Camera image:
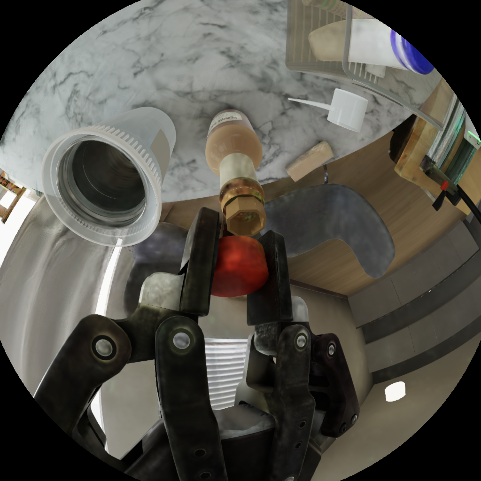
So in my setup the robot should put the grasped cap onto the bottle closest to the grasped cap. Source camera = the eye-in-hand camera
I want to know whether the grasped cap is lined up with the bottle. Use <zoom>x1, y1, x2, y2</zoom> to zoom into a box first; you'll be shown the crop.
<zoom>170, 180, 300, 310</zoom>
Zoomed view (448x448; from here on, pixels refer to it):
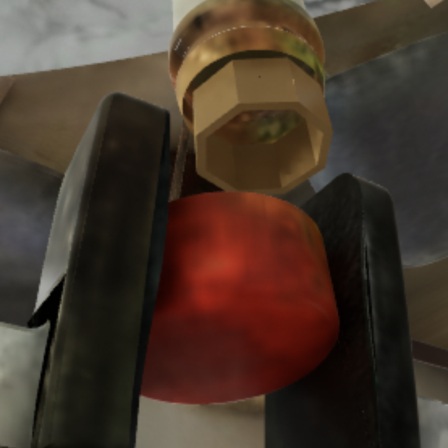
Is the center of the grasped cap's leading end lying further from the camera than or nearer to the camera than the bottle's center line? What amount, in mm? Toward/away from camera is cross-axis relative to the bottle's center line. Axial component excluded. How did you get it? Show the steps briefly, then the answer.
Leading end at (215, 263), bottle at (264, 152)
Gap along the axis ≈ 21.4 mm
Pushed straight on, it lands at (204, 134)
Its miss has a component of 24.8 px nearer to the camera
Scale that way ≈ 4.8 px/mm
Offset = 24.8 / 4.8 = 5.2 mm
So: Nearer, 5.2 mm
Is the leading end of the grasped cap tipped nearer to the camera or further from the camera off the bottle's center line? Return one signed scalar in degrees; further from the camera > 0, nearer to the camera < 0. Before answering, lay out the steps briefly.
Leading end at (215, 263)
10 mm back along its center line: (225, 332)
If it were straight, that would be at (222, 338)
The difference has a component of 4.7 px nearer to the camera
At about 4.03 px/mm, that's 4.7 / 4.03 = 1.2 mm
Its back end leans asin(1.2 / 10) = 7° that way, so its leading end points further from the camera
So: 7
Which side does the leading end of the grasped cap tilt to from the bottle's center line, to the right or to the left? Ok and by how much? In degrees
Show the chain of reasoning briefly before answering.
Leading end at (215, 263)
10 mm back along its center line: (225, 332)
If it were straight, that would be at (222, 338)
The difference has a component of 4.4 px to the right
At about 9.11 px/mm, that's 4.4 / 9.11 = 0.5 mm
Its back end leans asin(0.5 / 10) = 3° that way, so its leading end points to the left
So: Left, 3°
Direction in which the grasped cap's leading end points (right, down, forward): [-0.14, -0.70, 0.70]
